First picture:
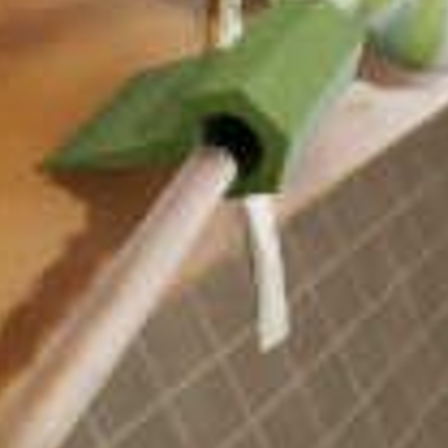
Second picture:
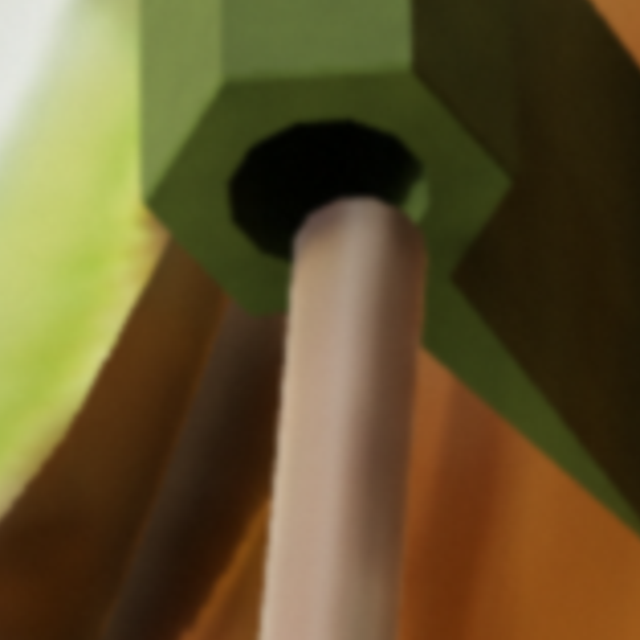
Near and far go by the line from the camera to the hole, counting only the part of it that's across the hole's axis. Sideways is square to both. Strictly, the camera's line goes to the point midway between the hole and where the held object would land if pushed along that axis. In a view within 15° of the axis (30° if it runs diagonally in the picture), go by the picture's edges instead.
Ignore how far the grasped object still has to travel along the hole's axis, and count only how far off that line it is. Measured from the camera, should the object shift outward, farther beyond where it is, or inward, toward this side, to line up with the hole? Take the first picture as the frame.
Inward

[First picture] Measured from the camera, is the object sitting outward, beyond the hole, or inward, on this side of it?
Outward

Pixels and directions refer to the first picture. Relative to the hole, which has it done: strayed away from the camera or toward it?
away

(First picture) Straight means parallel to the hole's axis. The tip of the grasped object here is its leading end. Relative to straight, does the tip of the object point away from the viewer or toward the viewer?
away

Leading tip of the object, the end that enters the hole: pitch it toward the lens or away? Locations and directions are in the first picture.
Toward the lens

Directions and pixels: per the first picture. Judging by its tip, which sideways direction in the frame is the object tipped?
Left

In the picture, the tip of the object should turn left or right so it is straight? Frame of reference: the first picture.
right

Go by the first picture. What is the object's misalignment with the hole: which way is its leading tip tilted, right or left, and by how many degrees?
Left, 2 degrees
